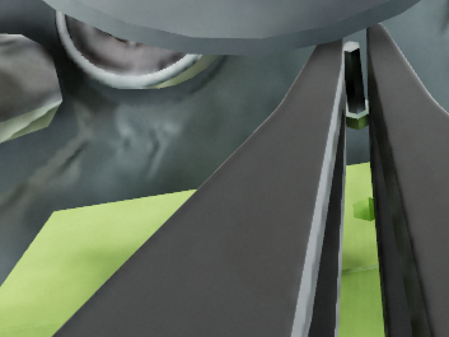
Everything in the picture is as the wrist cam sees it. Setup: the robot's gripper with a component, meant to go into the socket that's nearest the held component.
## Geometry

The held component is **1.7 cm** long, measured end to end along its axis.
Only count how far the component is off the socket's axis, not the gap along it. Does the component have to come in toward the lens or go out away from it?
out

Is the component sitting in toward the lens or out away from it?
in

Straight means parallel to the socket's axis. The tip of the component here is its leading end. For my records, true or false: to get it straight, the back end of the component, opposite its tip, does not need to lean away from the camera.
False

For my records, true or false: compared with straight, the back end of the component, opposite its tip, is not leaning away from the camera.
True
